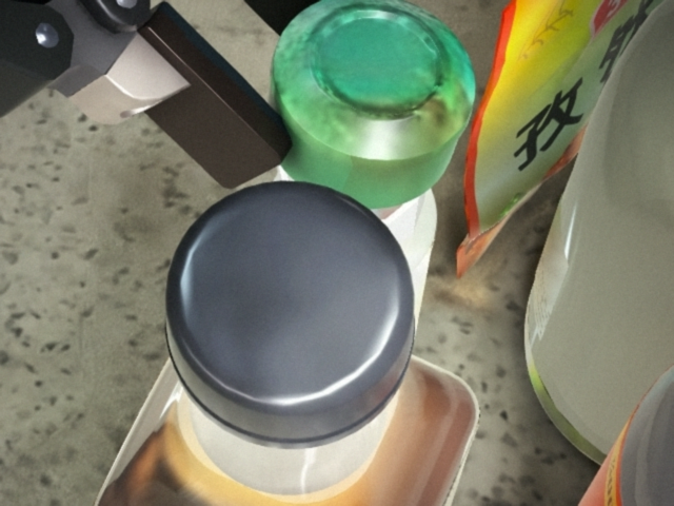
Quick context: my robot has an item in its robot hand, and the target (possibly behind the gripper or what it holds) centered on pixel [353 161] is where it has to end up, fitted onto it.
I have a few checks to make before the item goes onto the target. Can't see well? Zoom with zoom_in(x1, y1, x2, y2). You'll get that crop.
zoom_in(190, 0, 590, 400)
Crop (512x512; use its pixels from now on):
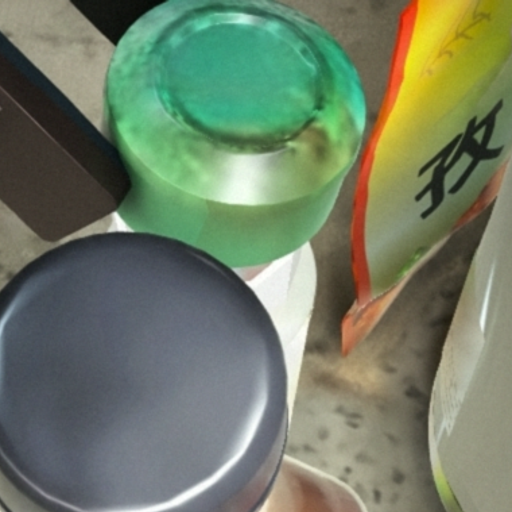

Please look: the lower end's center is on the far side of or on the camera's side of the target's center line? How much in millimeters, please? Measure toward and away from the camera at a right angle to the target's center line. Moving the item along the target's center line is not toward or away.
6.4 mm to the camera's side

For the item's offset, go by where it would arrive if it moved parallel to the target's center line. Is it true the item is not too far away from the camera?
Yes

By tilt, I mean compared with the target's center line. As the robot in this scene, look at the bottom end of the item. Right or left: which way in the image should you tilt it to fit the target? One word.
right

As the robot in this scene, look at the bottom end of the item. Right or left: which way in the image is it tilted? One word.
left

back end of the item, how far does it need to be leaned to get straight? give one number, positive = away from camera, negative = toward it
-8°

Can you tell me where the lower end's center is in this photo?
[216, 165]

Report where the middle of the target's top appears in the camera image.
[209, 207]

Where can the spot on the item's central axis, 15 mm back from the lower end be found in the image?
[233, 110]

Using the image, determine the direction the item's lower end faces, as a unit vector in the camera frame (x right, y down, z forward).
[-0.16, 0.50, 0.85]

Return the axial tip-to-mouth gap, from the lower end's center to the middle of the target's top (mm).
28.5

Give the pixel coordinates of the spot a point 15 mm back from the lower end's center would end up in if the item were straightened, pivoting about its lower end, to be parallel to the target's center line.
[220, 120]

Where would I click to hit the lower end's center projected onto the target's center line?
[214, 129]

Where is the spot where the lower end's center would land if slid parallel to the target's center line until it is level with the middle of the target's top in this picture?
[211, 241]
